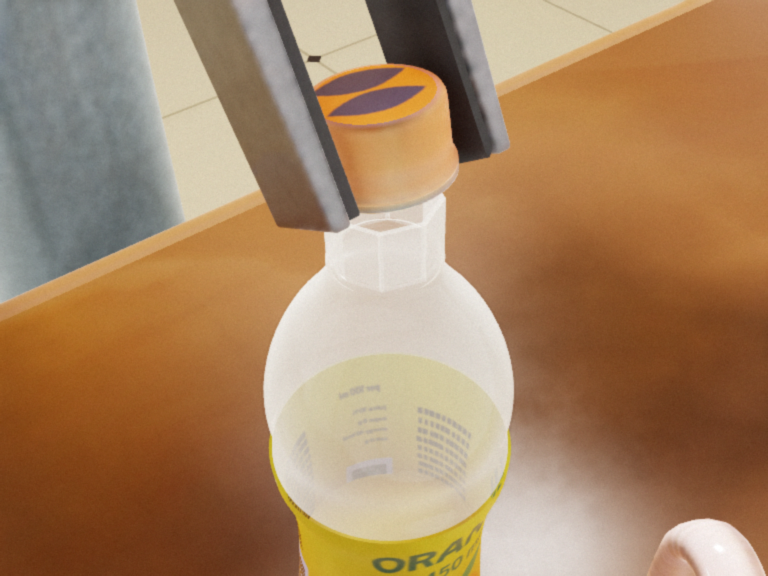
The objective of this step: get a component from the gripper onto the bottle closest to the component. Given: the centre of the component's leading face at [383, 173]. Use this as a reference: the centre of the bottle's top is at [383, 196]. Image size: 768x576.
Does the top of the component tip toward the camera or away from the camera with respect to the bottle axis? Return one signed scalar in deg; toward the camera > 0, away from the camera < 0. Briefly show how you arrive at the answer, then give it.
Bottom at [383, 173]
10 mm back along its center line: [378, 134]
If it were straight, that would be at [382, 135]
The difference has a component of 1.7 px away from the camera
At about 2.5 px/mm, that's 1.7 / 2.5 = 0.7 mm
Its top leans asin(0.7 / 10) = 4° that way, so its bottom points toward the camera
So: -4

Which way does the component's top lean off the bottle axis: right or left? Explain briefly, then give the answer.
Bottom at [383, 173]
10 mm back along its center line: [378, 134]
If it were straight, that would be at [382, 135]
The difference has a component of 3.6 px left
At about 4.58 px/mm, that's 3.6 / 4.58 = 0.8 mm
Its top leans asin(0.8 / 10) = 5° that way, so its bottom points right
So: left
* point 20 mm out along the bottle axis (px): [380, 121]
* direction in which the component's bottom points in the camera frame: [0.11, 0.79, 0.61]
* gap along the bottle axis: 6.7 mm
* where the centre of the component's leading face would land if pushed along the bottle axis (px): [384, 197]
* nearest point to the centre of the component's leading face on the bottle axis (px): [382, 172]
